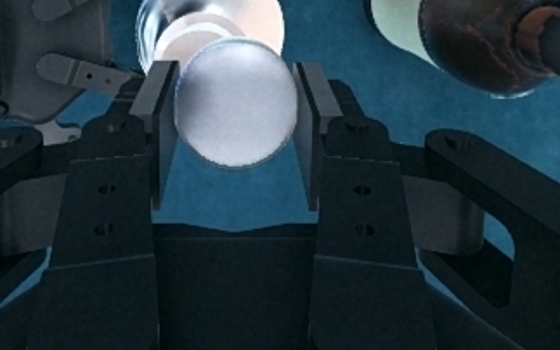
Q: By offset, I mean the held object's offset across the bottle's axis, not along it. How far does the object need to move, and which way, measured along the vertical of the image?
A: 4.6 mm toward the top
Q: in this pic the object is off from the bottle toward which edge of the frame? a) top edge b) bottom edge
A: b
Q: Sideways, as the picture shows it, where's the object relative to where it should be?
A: Too far right
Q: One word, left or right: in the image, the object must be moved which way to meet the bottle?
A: left
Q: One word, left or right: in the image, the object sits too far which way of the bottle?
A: right
